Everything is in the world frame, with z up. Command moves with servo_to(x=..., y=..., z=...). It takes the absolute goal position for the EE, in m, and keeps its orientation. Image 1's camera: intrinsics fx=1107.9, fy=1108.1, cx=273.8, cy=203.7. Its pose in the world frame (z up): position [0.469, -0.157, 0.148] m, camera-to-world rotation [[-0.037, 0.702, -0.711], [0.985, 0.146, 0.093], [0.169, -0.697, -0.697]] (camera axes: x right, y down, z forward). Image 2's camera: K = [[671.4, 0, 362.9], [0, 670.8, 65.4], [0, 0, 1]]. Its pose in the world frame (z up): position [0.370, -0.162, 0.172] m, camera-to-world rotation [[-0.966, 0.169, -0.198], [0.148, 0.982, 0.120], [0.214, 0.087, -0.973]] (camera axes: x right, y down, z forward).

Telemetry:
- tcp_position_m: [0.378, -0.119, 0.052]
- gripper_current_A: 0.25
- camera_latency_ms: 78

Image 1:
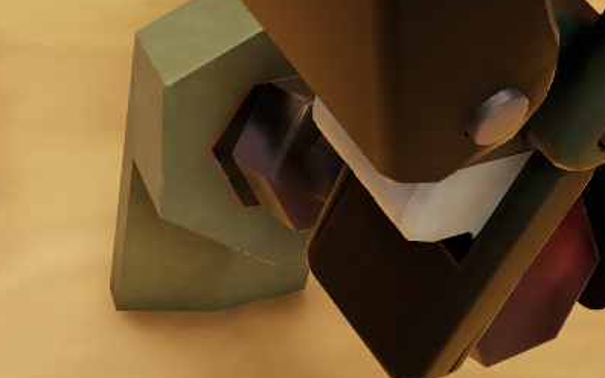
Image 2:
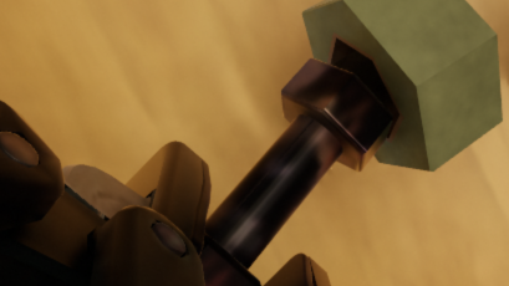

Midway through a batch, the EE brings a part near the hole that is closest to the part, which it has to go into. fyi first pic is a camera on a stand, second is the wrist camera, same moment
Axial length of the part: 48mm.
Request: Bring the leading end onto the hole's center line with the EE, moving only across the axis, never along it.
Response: servo_to(x=0.379, y=-0.118, z=0.048)
